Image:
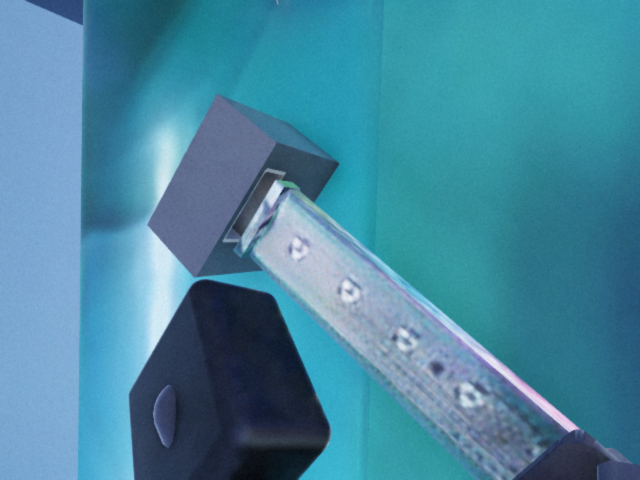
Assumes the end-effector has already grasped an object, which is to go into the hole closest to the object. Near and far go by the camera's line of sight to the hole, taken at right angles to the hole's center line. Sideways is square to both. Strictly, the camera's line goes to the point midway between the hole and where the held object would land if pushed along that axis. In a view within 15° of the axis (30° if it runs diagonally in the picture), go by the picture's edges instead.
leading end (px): (262, 216)
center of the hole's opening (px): (254, 207)
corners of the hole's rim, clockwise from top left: (265, 171), (283, 175), (243, 239), (224, 239)
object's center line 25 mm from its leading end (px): (299, 250)
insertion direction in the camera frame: [-0.69, -0.62, 0.38]
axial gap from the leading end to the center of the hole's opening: 14 mm
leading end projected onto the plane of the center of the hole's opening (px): (243, 199)
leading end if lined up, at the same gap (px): (271, 223)
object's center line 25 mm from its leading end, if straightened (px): (298, 250)
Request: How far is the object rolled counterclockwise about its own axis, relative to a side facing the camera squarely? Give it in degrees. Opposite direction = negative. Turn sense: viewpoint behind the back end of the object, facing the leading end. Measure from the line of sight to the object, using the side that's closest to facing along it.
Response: +23
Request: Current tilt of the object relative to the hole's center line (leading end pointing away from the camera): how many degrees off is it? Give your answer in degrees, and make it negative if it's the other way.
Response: -1
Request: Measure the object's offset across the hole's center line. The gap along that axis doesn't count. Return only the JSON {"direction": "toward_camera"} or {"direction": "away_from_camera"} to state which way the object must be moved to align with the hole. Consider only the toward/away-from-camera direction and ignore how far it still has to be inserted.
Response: {"direction": "away_from_camera"}
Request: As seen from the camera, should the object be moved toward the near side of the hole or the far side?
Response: far
